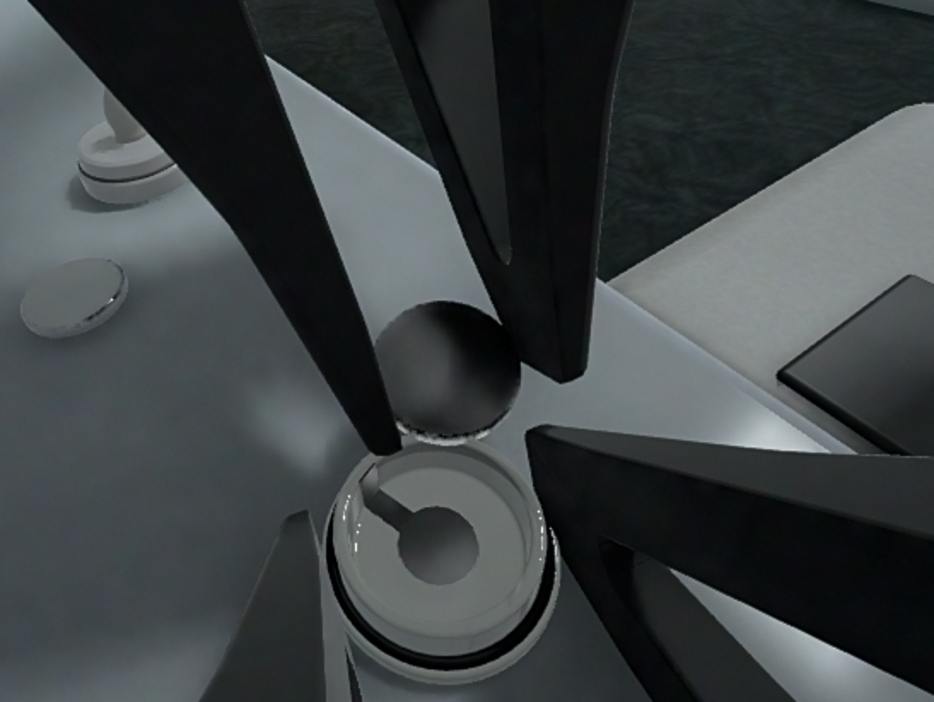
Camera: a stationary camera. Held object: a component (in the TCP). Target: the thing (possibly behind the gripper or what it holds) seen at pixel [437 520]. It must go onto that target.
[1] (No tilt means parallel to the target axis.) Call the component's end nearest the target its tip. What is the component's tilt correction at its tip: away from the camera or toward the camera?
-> The tip needs 15° toward the camera.
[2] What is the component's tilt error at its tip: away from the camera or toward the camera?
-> The tip is off by 15° away from the camera.
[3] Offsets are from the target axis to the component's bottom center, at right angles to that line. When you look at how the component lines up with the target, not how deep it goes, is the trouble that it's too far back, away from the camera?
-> Yes
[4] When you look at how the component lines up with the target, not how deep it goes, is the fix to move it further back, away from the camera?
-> No
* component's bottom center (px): [443, 374]
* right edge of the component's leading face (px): [518, 374]
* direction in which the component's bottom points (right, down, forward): [0.10, 0.53, 0.84]
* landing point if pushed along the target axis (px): [444, 391]
